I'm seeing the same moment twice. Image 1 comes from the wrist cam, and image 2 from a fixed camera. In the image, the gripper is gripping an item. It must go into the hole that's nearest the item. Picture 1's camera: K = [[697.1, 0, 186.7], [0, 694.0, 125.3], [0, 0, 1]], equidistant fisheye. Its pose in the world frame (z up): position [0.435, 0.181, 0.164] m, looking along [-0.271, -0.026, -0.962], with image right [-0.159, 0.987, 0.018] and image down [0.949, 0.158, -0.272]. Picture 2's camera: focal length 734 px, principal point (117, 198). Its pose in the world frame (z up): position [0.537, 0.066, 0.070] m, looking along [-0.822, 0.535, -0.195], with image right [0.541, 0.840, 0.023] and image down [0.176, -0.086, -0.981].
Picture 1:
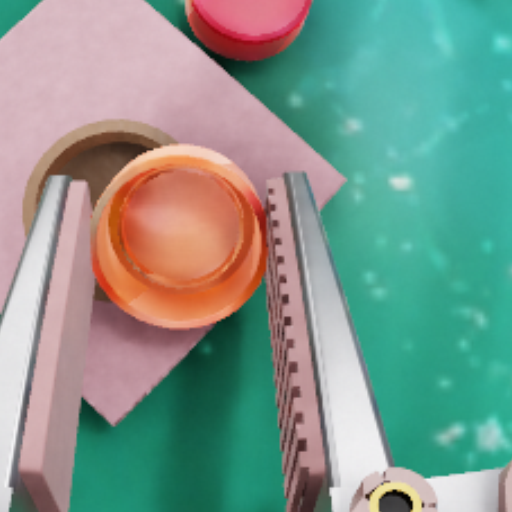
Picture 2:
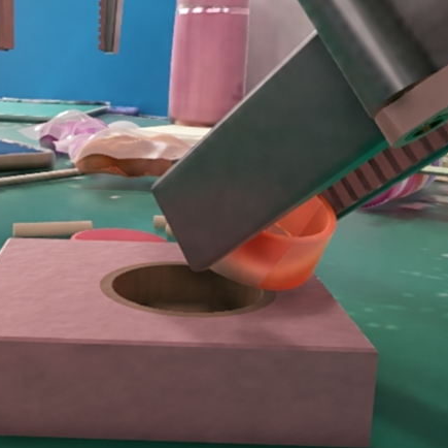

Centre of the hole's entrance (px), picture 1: (114, 208)
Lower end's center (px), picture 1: (181, 224)
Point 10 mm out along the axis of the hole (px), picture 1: (109, 200)
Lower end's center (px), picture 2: (243, 249)
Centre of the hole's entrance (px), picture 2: (186, 286)
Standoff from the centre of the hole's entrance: 7 mm
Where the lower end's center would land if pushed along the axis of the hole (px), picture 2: (241, 278)
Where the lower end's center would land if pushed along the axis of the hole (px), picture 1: (181, 228)
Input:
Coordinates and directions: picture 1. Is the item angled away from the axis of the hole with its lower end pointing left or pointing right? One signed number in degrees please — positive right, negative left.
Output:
1
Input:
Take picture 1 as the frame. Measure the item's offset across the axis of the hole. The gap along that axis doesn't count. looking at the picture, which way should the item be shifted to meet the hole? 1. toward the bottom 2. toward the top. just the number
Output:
2
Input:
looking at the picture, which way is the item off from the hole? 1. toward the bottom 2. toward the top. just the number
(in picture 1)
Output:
1
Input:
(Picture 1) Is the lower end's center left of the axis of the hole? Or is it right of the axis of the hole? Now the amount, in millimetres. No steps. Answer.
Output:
14 mm right
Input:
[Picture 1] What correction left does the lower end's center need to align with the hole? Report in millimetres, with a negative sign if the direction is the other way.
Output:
14
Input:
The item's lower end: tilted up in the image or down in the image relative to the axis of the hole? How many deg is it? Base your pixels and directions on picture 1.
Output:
21° up
